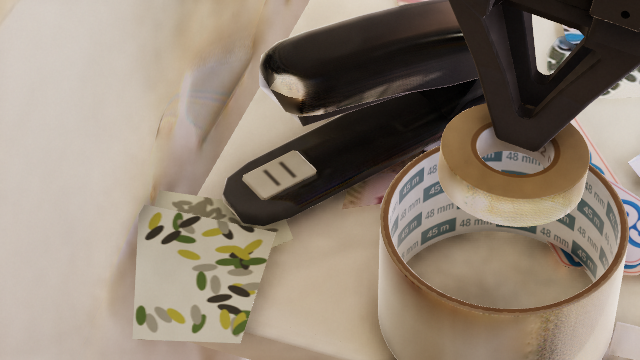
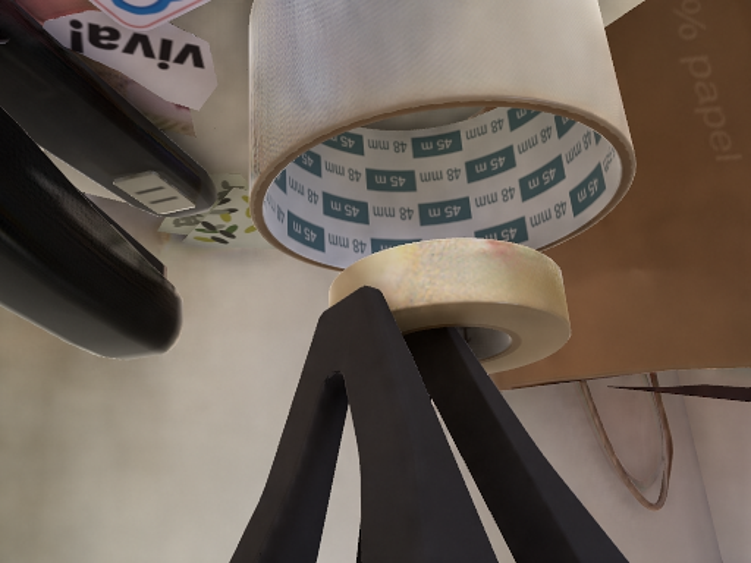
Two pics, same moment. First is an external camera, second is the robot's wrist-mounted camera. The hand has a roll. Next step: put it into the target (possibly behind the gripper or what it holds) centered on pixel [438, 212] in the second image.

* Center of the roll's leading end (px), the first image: [510, 177]
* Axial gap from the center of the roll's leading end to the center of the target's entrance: 18.6 mm
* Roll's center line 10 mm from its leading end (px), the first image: [514, 153]
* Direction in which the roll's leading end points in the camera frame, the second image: [-0.03, -0.91, 0.41]
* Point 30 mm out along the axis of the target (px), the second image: [454, 346]
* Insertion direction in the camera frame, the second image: [-0.07, -0.94, 0.34]
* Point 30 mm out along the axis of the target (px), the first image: [510, 154]

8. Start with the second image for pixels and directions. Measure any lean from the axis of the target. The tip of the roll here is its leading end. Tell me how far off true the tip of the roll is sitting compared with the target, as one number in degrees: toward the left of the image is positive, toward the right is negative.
-2°

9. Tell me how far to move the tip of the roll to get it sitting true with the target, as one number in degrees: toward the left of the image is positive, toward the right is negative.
2°
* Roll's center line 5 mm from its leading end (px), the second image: [445, 313]
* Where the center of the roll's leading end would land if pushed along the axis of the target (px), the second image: [434, 209]

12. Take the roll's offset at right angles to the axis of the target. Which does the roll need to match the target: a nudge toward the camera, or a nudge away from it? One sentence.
It needs a nudge away from the camera.

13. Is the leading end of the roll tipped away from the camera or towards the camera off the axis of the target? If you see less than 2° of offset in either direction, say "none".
Away

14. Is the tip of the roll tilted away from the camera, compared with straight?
Yes
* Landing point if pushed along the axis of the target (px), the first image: [506, 216]
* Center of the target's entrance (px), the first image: [504, 220]
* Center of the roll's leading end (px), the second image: [443, 290]

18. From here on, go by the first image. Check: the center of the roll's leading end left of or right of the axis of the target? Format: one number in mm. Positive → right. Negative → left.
0.7

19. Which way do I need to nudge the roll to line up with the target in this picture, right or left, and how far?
Left, 0.7 mm
